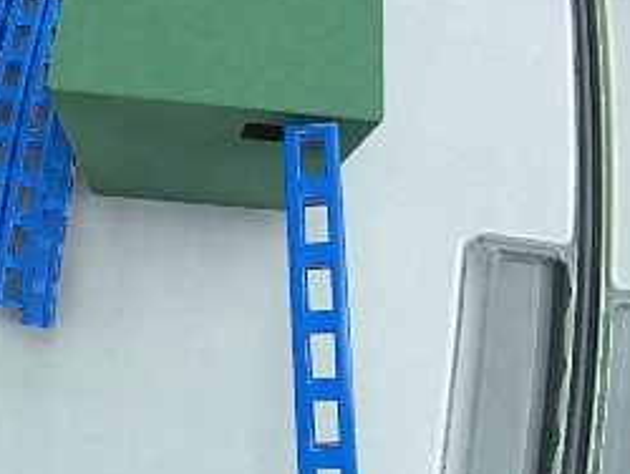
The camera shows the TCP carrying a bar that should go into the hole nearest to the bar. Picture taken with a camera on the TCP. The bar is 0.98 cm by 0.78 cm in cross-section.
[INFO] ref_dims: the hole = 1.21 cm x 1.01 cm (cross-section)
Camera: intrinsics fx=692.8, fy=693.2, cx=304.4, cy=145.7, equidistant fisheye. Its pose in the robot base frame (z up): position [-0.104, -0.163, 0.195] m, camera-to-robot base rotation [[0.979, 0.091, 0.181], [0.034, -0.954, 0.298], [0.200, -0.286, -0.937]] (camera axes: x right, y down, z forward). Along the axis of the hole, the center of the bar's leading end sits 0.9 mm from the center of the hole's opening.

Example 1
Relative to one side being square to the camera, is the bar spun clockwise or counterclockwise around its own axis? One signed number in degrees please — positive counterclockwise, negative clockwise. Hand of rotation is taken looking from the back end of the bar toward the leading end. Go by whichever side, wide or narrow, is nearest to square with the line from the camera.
2
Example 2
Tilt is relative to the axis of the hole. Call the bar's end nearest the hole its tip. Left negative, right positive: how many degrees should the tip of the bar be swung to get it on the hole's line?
5°
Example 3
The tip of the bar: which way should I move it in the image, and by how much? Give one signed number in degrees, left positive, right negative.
-5°
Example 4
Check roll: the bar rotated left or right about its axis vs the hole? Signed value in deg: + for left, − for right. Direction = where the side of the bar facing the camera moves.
15
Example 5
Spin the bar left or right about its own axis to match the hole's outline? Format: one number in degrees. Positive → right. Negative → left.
15
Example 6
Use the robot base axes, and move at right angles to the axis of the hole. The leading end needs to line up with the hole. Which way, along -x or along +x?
-x
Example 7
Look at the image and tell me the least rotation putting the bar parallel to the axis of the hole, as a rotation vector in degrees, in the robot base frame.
[1, 0, -4]
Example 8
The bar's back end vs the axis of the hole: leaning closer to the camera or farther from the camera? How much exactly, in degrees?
0°
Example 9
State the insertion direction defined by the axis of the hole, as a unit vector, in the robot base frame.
[0.00, 1.00, 0.00]
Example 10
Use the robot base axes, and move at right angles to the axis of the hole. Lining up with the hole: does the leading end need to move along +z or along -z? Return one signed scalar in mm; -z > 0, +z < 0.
6.7
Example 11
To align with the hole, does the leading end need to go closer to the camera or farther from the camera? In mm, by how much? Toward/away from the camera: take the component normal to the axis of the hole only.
farther, 5.6 mm
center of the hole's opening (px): (274, 133)
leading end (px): (311, 130)
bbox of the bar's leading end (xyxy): [282, 121, 338, 138]
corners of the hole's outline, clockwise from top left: (245, 122), (310, 128), (300, 144), (239, 138)
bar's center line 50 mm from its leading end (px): (325, 409)
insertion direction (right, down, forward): [0.03, -0.95, 0.30]
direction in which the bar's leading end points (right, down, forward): [-0.05, -0.95, 0.30]
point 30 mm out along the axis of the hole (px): (266, 290)
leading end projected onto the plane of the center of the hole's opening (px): (311, 125)
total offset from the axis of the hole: 9.0 mm
